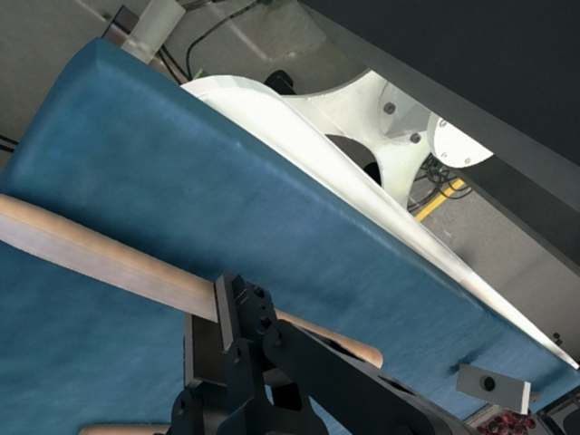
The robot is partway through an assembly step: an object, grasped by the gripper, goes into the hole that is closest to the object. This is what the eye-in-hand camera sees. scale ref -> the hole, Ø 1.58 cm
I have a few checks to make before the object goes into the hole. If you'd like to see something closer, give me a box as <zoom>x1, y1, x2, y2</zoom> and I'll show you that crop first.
<zoom>330, 245, 520, 435</zoom>
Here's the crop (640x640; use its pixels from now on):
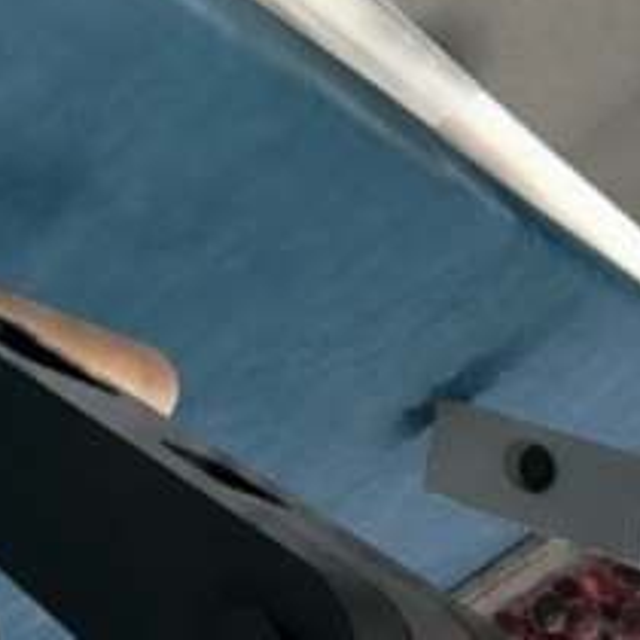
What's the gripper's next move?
Tilt the object's tail end 5.1° right and 6.2° down in the image, pivoting on its leading end. Shift the object 2.5 mm right and 4.4 mm up in the image. Then guide it straight in.
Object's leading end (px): (153, 391)
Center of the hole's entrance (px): (528, 465)
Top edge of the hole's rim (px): (521, 438)
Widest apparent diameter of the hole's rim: 60 px
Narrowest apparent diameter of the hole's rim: 50 px
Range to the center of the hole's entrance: 47.1 cm
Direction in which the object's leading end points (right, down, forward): [0.70, 0.44, 0.56]
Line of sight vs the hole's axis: 14.6°
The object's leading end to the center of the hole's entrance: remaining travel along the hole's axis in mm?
Can't tell exactly from nearly end-on: probably 226 to 274 mm. A side view would settle it.
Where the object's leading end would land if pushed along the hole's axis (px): (523, 481)
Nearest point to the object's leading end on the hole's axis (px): (162, 365)
